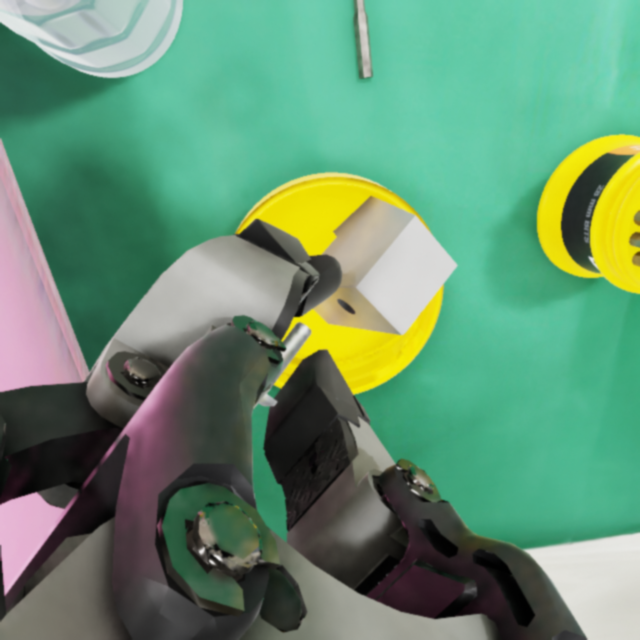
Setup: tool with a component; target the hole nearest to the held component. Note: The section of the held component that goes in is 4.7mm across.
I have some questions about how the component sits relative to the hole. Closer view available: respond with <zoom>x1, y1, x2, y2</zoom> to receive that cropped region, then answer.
<zoom>240, 260, 370, 390</zoom>
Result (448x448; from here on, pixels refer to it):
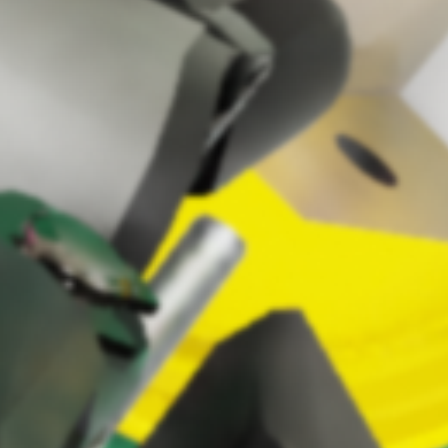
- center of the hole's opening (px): [366, 160]
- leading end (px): [225, 229]
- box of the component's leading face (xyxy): [200, 209, 250, 248]
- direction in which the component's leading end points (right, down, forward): [0.58, -0.79, 0.19]
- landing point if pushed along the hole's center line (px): [321, 115]
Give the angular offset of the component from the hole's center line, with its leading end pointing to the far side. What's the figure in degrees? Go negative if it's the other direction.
-1
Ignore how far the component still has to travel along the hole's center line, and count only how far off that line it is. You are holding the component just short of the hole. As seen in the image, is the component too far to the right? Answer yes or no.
No
